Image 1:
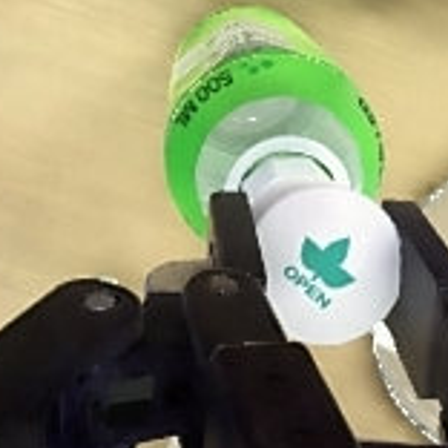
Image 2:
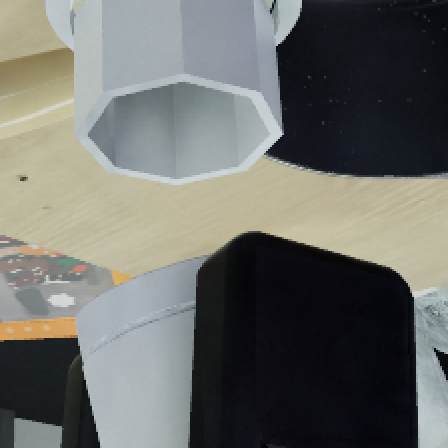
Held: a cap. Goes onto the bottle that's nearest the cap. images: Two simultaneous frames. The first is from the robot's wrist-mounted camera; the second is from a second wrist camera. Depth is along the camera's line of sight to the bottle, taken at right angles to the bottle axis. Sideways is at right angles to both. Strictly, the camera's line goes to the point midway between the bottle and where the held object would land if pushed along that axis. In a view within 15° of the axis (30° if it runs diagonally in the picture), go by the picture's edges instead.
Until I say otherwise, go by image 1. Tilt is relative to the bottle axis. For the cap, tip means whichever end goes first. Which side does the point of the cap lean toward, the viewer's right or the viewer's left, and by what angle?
The viewer's left, 6.6°

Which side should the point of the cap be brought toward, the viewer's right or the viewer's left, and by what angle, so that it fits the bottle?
The viewer's right, 6.6°

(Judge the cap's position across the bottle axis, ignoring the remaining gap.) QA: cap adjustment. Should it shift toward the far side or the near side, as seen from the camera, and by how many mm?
Far side, 2 mm

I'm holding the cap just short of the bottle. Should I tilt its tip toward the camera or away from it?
Toward the camera.

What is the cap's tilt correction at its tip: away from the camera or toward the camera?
The tip needs 11.7° toward the camera.

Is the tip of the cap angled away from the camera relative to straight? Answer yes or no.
yes
